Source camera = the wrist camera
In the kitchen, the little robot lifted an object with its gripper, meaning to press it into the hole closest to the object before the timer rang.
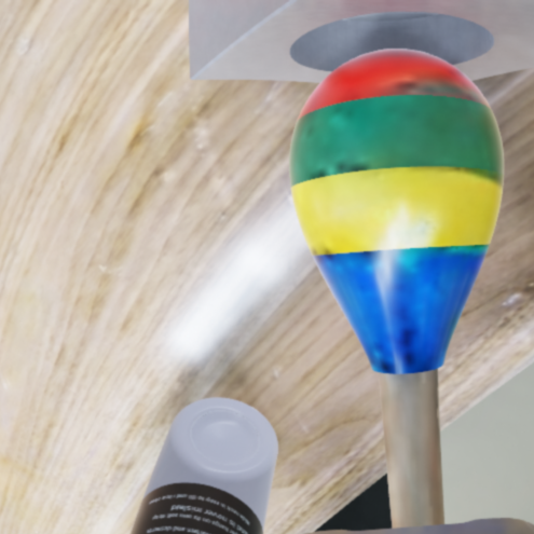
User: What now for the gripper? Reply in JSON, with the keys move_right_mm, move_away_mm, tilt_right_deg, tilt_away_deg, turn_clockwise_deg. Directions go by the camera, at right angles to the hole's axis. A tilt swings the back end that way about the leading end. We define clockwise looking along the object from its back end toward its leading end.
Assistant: {"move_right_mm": 0.2, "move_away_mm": 0.0, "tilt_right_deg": 0, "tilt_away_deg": 0, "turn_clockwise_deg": 0}
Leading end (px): [391, 52]
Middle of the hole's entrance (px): [391, 46]
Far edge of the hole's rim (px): [393, 72]
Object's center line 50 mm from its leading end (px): [399, 228]
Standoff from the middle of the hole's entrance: 1.9 mm
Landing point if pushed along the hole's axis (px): [391, 46]
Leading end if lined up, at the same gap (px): [392, 52]
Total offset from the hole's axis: 0.2 mm
